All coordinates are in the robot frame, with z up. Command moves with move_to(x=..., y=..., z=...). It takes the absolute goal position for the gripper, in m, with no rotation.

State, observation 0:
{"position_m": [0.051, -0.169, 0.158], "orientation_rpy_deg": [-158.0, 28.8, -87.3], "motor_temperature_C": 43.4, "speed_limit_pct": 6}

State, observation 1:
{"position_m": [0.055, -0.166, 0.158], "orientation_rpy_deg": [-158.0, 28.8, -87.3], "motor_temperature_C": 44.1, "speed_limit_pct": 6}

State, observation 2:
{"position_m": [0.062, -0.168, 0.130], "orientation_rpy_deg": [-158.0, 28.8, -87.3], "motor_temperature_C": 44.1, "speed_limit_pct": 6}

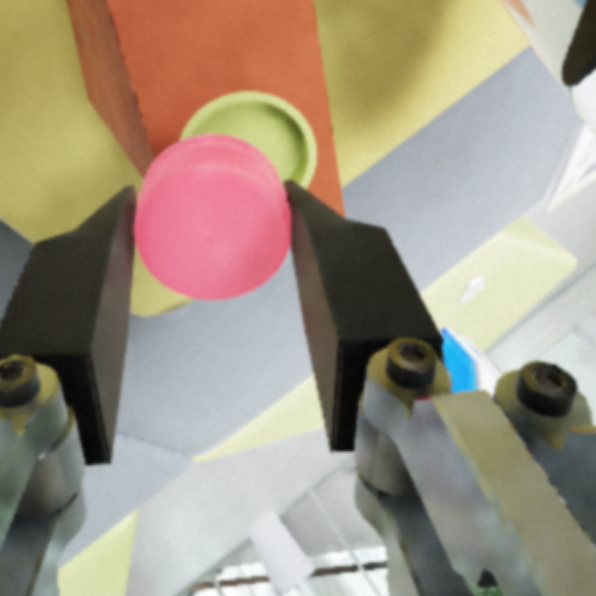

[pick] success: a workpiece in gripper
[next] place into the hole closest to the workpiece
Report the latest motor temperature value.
44.1 C
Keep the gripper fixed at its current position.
move_to(x=0.062, y=-0.168, z=0.130)
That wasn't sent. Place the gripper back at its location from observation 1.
move_to(x=0.055, y=-0.166, z=0.158)
